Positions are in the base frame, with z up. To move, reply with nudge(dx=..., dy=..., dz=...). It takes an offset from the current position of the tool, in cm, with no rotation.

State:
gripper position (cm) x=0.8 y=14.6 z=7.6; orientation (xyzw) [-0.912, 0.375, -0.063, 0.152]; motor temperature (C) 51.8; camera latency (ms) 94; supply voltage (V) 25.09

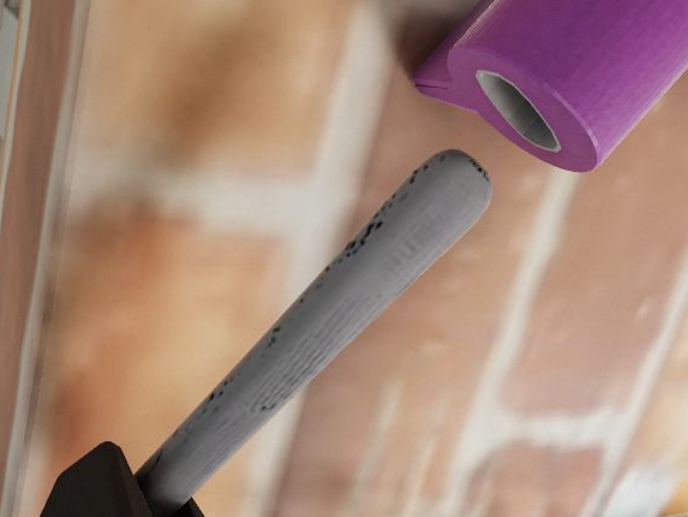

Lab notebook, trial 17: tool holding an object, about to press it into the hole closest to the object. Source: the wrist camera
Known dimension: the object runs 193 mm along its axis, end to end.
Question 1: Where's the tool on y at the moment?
14.6 cm
